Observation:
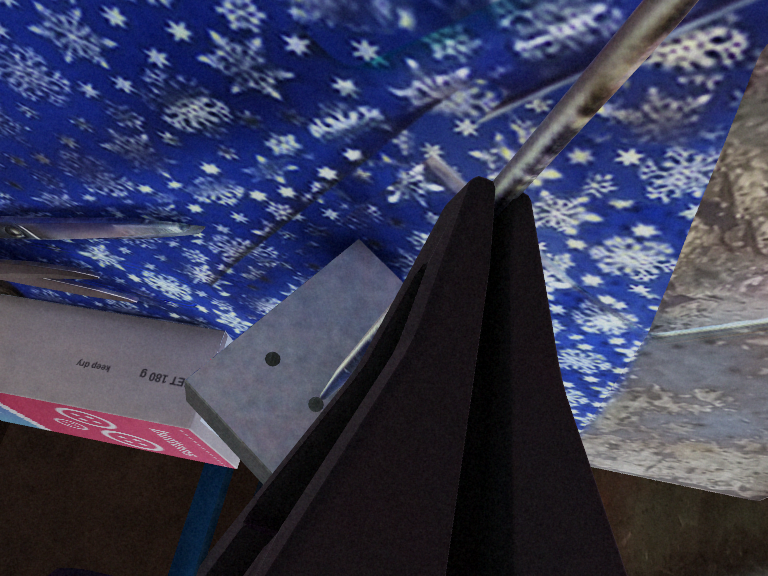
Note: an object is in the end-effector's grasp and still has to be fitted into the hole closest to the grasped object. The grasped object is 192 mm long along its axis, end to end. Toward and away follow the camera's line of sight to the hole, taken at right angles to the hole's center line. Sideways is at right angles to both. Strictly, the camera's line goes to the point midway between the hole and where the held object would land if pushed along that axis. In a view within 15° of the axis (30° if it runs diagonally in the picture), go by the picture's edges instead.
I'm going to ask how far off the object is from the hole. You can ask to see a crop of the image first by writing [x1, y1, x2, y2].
[260, 330, 360, 430]
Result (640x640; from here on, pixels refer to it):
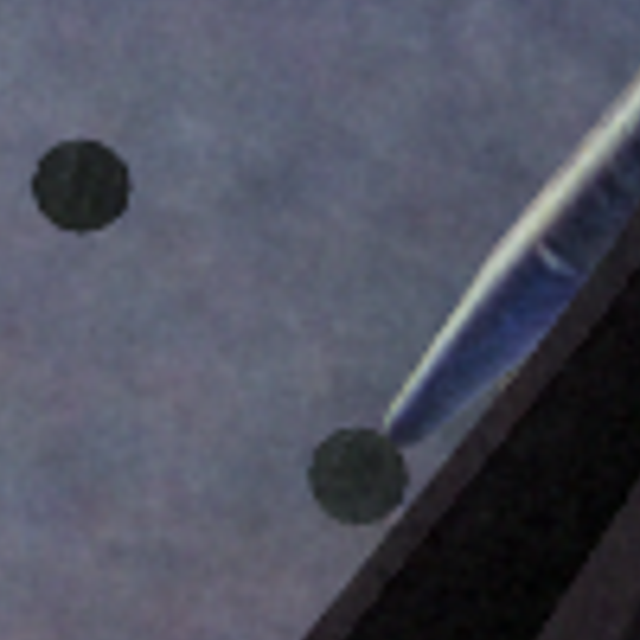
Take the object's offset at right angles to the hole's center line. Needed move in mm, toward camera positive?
2.4 mm
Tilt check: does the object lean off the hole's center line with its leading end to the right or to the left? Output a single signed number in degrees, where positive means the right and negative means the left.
-3
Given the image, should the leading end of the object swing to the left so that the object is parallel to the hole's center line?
No
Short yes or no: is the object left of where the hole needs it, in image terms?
No
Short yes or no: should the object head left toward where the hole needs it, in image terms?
Yes
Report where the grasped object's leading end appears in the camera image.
(401, 433)
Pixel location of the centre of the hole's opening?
(358, 475)
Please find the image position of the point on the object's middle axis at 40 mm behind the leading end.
(590, 217)
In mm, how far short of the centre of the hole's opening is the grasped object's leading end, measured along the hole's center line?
2.4 mm
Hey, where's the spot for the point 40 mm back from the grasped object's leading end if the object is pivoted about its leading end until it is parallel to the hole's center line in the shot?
(542, 201)
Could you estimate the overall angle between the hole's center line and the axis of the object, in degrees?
3 degrees
